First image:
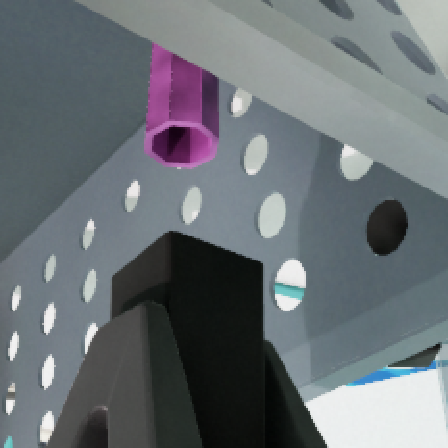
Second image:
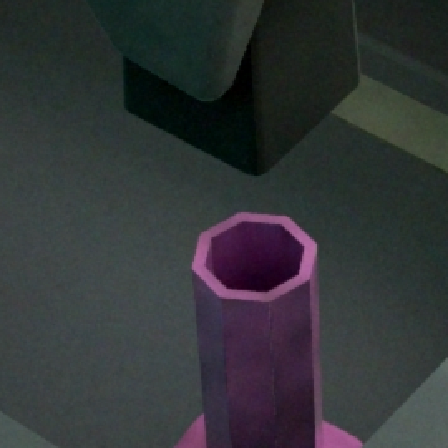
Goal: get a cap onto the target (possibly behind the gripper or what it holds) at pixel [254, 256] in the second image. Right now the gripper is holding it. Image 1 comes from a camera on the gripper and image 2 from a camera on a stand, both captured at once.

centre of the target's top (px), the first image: x=181, y=145
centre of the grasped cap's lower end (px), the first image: x=186, y=272
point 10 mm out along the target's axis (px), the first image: x=179, y=186
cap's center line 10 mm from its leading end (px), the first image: x=186, y=326
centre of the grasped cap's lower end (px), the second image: x=242, y=92
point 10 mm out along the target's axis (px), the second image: x=251, y=196
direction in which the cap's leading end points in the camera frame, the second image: [0.02, 0.71, 0.70]
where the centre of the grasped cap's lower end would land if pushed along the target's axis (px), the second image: x=252, y=266
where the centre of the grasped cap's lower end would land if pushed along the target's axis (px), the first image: x=189, y=145
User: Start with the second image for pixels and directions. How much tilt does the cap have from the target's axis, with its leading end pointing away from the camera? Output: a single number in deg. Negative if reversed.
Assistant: 1
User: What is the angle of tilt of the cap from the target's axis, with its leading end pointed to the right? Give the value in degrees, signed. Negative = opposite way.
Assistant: 0
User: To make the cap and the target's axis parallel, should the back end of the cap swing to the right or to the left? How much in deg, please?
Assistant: 0°
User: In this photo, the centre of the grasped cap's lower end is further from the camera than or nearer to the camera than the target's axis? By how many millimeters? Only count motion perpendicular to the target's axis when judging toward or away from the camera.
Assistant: 1.6 mm nearer
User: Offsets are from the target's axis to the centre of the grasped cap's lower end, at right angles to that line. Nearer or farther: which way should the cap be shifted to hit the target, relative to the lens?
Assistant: Farther
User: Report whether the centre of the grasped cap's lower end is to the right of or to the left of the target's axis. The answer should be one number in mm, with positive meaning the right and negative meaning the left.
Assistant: -0.3
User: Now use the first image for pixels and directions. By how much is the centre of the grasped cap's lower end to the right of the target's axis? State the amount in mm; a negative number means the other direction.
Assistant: 1.7
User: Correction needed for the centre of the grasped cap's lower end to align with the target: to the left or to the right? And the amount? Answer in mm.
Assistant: 1.7 mm left
